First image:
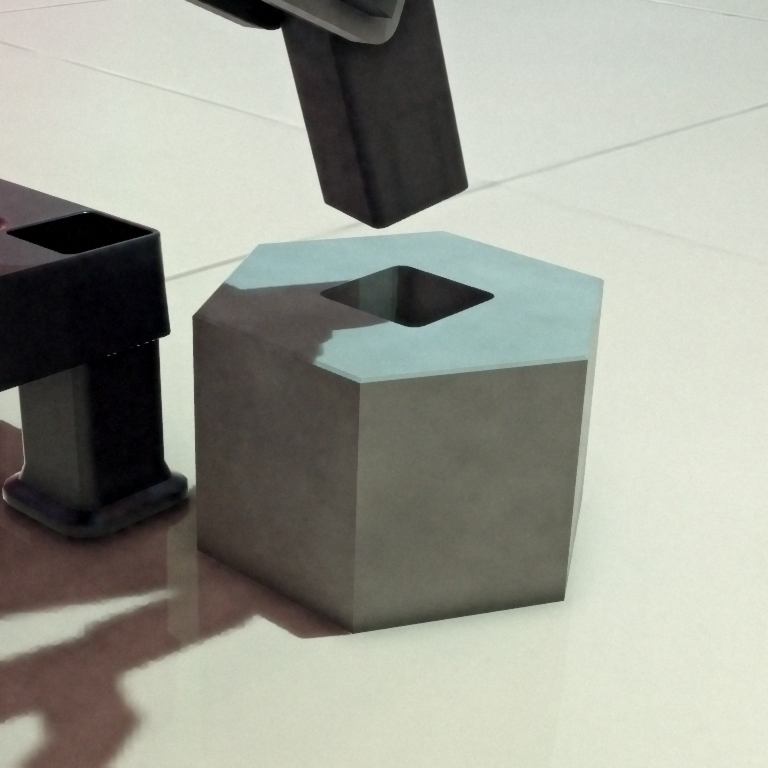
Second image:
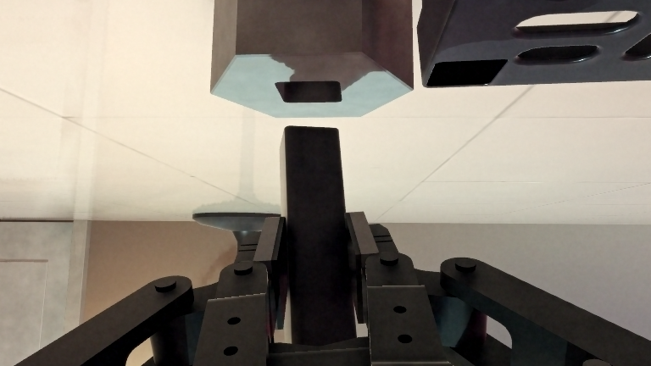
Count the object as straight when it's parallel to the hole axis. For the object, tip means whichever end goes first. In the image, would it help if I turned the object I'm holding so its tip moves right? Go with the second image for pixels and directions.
Yes
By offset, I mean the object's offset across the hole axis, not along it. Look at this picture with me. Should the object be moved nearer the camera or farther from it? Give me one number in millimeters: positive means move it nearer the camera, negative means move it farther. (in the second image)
-5 mm
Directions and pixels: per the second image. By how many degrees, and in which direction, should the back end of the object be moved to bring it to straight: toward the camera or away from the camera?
15°, away from the camera
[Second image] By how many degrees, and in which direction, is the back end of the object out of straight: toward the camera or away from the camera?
15°, toward the camera
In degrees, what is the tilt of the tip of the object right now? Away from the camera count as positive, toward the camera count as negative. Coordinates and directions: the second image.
+15°
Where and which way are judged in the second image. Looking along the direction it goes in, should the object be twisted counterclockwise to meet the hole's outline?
Yes.
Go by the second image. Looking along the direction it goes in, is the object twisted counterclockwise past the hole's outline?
No.
